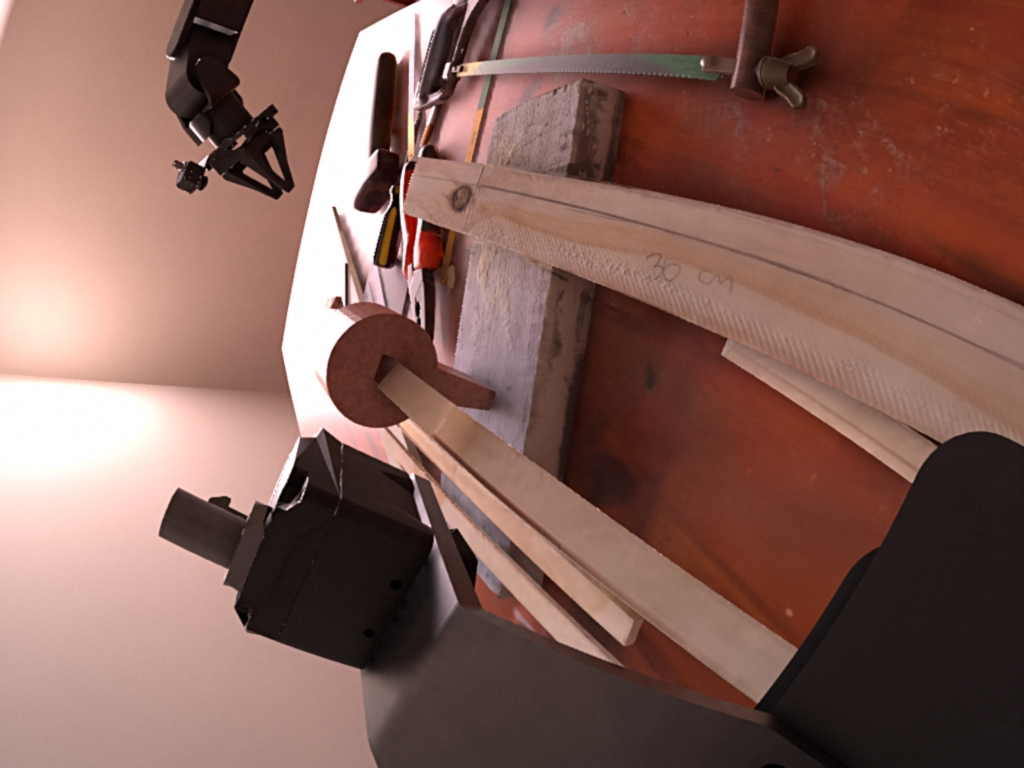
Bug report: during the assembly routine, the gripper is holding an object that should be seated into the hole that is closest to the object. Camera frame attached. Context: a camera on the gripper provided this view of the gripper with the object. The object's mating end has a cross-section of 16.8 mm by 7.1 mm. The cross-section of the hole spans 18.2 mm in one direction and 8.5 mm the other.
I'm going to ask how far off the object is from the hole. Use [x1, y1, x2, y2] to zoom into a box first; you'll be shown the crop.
[350, 330, 450, 430]
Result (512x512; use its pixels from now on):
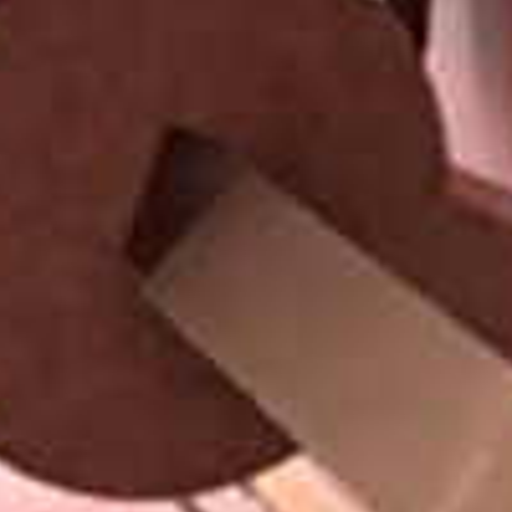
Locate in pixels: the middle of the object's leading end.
[209, 241]
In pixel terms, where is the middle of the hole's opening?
[174, 218]
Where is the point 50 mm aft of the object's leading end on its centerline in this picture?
[452, 446]
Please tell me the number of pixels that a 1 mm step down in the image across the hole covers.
9.6
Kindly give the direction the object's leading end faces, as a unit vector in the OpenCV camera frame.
[-0.60, -0.36, 0.72]
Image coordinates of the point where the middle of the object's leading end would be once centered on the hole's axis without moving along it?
[176, 220]
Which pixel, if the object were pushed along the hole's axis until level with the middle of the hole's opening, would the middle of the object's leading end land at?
[207, 240]
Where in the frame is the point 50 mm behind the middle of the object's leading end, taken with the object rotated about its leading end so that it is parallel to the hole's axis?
[395, 402]
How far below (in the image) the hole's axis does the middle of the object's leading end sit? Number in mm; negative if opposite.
2.9
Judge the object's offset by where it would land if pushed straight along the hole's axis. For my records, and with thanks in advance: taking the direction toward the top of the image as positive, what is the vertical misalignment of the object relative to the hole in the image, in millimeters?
-2.9 mm
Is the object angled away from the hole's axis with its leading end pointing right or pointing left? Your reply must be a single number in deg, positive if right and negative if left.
-6
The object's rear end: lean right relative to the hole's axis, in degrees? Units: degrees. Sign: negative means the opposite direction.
6
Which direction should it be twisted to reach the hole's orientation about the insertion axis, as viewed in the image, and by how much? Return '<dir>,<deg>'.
counterclockwise,28
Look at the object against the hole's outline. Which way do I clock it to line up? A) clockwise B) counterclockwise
B
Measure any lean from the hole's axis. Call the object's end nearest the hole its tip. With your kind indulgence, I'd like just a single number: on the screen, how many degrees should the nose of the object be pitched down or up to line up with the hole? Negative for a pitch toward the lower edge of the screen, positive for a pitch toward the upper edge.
-6°
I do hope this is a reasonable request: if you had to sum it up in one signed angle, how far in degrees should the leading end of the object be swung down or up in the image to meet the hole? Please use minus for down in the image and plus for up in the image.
-6°
